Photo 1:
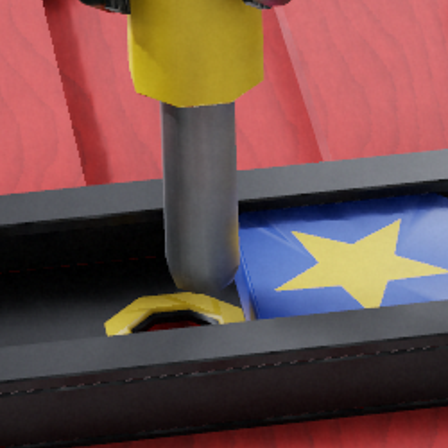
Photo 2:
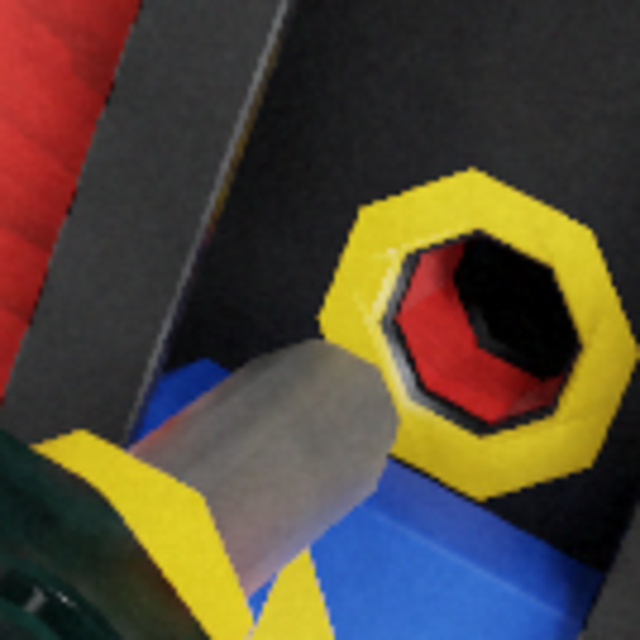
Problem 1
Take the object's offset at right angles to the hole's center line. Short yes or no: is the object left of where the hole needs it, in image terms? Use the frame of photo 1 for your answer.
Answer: No
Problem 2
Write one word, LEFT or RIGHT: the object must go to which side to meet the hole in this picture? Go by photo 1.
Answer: LEFT
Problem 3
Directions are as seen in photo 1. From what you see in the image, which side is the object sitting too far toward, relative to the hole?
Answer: The right
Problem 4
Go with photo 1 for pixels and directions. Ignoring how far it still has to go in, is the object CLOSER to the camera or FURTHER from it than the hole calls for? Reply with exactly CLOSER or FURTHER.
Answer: CLOSER
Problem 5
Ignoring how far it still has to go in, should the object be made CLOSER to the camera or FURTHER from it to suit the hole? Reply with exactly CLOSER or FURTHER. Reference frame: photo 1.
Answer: FURTHER
